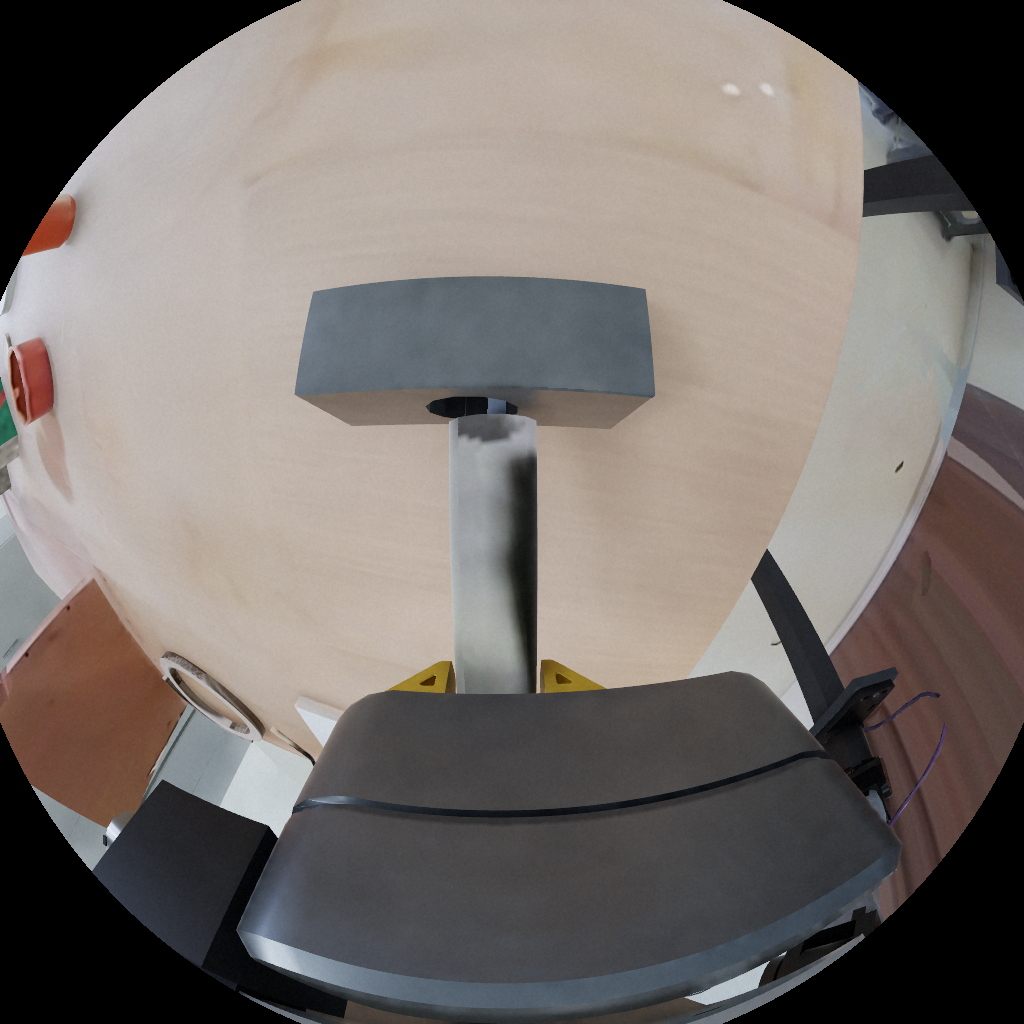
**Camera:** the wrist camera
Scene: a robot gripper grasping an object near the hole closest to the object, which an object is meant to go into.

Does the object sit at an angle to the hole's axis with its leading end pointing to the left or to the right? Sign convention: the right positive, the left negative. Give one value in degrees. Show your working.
Leading end at [493, 422]
50 mm back along its center line: [491, 584]
If it were straight, that would be at [489, 585]
The difference has a component of 2.6 px to the right
At about 3.25 px/mm, that's 2.6 / 3.25 = 0.8 mm
Its rear end leans asin(0.8 / 50) = 1° that way, so its leading end points to the left
Answer: -1
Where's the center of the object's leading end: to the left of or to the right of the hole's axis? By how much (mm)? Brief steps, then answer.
Leading end at [493, 422], hole at [472, 409]
Gap along the axis ≈ 4.1 mm
Pushed straight in, it lands at [493, 409]
Its miss has a component of 21.1 px to the right
Scale that way ≈ 3.23 px/mm
Offset = 21.1 / 3.23 = 6.5 mm
Answer: 6.5 mm right
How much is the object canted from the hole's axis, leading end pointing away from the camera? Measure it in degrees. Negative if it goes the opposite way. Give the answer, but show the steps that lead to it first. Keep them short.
If it were straight, the object would be seen about 77° from end-on
It's seen about 79° from end-on
Its rear end leans 79 - 77 = 2° further from the camera, so its leading end points nearer to the camera
Answer: -2
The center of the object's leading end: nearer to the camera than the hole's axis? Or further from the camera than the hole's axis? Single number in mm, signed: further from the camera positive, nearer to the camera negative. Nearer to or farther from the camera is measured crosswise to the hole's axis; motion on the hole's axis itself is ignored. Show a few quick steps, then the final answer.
Leading end at [493, 422], hole at [472, 409]
Gap along the axis ≈ 4.1 mm
Pushed straight in, it lands at [493, 409]
Its miss has a component of 0.6 px nearer to the camera
Scale that way ≈ 0.83 px/mm
Offset = 0.6 / 0.83 = 0.7 mm
Answer: -0.7
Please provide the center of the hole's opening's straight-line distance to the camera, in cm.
12.0 cm
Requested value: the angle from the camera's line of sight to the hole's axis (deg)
75
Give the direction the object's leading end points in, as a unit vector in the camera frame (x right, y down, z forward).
[0.01, -1.00, -0.04]
